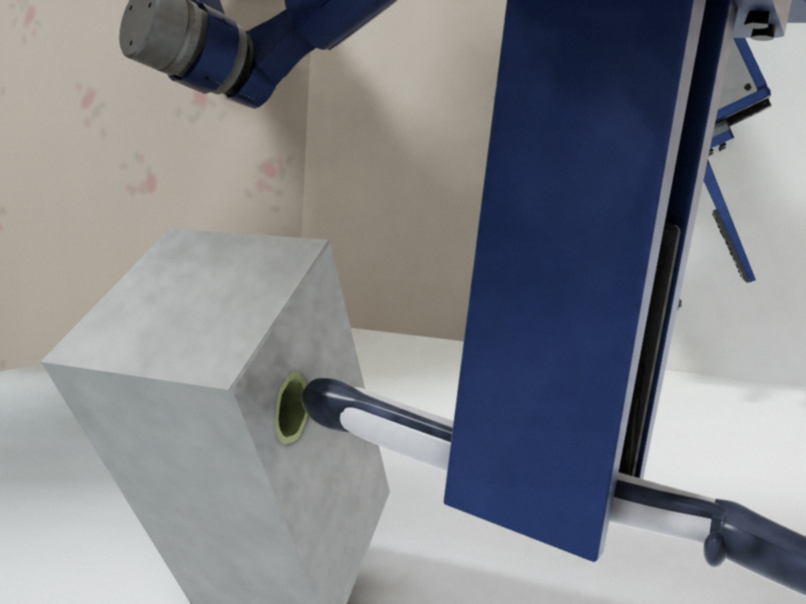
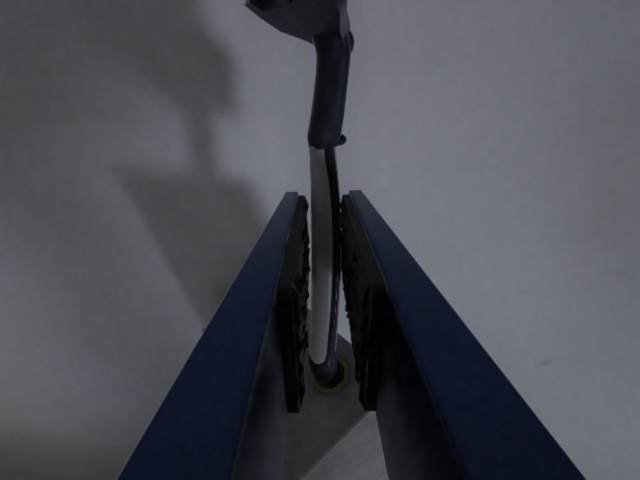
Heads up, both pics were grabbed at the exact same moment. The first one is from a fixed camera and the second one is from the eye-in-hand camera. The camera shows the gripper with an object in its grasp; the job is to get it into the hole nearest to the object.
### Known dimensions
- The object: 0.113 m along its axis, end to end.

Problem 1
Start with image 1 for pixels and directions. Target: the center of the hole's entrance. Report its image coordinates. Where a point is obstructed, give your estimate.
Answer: (292, 408)

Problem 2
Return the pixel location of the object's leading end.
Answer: (312, 397)

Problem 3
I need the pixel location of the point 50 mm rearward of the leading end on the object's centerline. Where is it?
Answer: (529, 466)

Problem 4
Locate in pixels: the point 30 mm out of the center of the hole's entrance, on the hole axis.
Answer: (428, 429)

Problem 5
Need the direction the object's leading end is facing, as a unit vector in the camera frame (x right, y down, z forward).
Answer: [-0.82, -0.17, 0.54]

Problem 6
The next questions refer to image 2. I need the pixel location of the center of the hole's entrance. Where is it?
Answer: (329, 373)

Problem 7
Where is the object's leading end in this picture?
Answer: (322, 373)

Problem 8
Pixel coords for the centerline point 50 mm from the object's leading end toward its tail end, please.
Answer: (323, 252)

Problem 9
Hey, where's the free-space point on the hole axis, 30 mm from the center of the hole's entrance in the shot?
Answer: (307, 315)

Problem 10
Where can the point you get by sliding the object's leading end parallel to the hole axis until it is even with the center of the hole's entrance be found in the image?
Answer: (325, 379)

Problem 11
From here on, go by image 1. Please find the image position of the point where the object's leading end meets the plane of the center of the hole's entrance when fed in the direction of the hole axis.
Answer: (296, 395)

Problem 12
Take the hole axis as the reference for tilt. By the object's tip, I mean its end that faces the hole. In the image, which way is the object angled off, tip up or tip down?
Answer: Tip up

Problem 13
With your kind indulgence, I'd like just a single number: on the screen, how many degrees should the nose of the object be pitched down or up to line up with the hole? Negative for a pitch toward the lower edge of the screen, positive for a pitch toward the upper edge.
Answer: -7°

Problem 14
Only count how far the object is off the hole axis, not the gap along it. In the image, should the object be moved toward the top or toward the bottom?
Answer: Bottom

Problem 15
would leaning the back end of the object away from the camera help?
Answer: yes

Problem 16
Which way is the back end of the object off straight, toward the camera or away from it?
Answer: Toward the camera, by 13°.

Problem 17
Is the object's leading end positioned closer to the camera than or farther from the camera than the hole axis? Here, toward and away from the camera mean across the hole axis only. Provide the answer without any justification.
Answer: farther

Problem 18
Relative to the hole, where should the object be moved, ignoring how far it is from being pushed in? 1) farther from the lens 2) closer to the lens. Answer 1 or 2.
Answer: 2
